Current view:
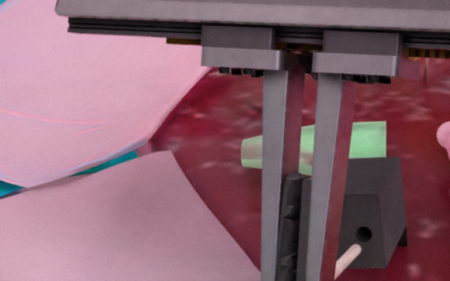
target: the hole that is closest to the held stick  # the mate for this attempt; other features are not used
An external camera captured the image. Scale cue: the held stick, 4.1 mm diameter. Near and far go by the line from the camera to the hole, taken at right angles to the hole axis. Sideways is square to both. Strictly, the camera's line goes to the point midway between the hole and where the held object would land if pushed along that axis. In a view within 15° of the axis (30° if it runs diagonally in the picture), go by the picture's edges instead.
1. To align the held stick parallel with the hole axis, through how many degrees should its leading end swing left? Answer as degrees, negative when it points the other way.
5.0

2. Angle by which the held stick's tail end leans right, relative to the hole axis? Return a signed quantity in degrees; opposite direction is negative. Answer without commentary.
-5.0

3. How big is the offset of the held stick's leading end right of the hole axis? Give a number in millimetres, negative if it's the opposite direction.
0.2

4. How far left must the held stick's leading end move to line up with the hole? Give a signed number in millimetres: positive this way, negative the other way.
0.2
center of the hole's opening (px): (363, 234)
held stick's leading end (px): (356, 248)
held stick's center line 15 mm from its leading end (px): (347, 258)
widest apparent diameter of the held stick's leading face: 11 px
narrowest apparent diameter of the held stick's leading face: 10 px
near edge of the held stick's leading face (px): (359, 244)
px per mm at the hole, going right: 2.5
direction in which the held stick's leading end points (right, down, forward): [0.34, -0.16, 0.93]
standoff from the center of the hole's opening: 15.1 mm
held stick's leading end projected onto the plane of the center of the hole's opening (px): (364, 235)
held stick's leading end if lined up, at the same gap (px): (356, 248)
